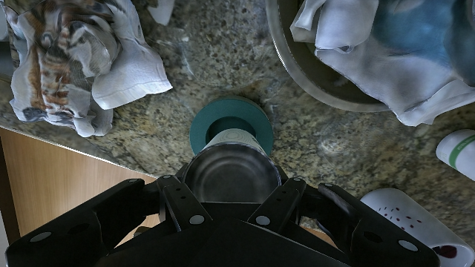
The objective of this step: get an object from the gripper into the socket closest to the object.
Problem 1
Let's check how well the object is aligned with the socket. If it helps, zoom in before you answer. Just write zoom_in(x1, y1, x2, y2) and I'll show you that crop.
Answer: zoom_in(90, 27, 330, 267)
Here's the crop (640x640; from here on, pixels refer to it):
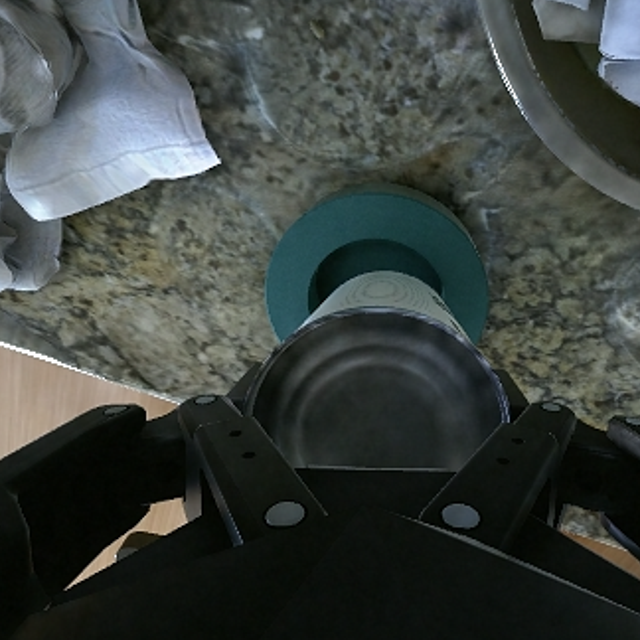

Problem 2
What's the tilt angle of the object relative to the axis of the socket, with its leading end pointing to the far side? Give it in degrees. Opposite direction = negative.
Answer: 16

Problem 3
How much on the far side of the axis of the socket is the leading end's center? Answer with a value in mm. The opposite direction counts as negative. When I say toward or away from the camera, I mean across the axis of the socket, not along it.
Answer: 9.9

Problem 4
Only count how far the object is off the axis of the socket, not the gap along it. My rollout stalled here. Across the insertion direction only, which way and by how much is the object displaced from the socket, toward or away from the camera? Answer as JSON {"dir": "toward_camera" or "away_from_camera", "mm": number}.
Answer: {"dir": "away_from_camera", "mm": 9.9}

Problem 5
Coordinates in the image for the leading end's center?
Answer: [384, 340]

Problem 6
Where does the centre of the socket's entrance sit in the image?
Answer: [376, 304]

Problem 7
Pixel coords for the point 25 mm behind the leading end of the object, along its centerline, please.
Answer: [383, 353]

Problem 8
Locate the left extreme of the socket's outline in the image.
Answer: [307, 295]

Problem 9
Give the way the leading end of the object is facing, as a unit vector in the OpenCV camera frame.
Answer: [0.00, -0.12, 0.99]

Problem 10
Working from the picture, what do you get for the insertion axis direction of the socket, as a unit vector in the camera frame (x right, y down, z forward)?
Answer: [0.03, -0.39, 0.92]

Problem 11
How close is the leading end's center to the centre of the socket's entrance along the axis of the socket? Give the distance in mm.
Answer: Unclear at this size: roughly 1 to 26 mm. A closer look would help.

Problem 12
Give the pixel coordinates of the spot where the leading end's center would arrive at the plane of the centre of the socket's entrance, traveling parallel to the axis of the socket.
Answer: [386, 321]
